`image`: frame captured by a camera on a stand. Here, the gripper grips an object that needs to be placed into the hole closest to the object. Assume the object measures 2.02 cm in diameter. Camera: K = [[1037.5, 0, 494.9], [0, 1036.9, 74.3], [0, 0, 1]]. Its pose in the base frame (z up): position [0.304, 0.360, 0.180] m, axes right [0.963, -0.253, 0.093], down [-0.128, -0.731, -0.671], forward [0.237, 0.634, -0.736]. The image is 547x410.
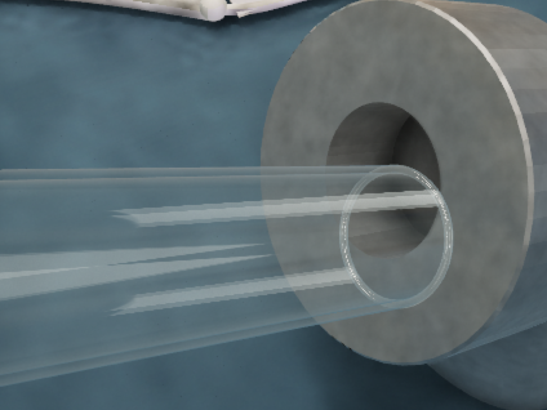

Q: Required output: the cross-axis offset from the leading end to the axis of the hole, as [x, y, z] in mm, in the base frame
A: [-3.3, 9.1, 1.5]
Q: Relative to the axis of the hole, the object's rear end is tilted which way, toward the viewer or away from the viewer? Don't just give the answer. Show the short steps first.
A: If it were straight, the object would be seen about 43° from end-on
It's seen about 39° from end-on
Its rear end leans 43 - 39 = 4° toward the viewer, so its leading end points away from the viewer
Answer: toward
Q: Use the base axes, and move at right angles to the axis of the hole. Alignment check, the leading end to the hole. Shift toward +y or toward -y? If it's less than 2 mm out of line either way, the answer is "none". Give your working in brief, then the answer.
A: Move toward the bottom of the picture ≈ -8.3 mm, along [0.00, -0.83, -0.56]
Move away from the viewer ≈ 5.1 mm, along [-0.64, 0.43, -0.63]
y: -8.3 × -0.83 + 5.1 × 0.43 = 9.1 mm
Answer: +y
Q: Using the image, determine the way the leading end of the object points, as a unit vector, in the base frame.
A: [0.71, 0.34, -0.61]
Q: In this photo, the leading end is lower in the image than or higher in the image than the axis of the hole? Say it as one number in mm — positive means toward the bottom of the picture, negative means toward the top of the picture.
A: +8.3
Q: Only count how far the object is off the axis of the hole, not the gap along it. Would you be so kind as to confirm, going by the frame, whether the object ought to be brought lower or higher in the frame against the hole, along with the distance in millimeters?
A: Higher, 8.3 mm
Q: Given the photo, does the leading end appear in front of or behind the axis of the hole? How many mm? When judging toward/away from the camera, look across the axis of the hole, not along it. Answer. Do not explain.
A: 5.1 mm in front
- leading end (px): (397, 235)
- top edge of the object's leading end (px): (389, 165)
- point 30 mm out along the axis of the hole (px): (216, 201)
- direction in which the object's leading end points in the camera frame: [0.55, 0.07, 0.84]
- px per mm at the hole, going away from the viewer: 4.9
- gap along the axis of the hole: 3.6 mm
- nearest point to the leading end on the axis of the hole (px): (363, 182)
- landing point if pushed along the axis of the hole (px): (414, 232)
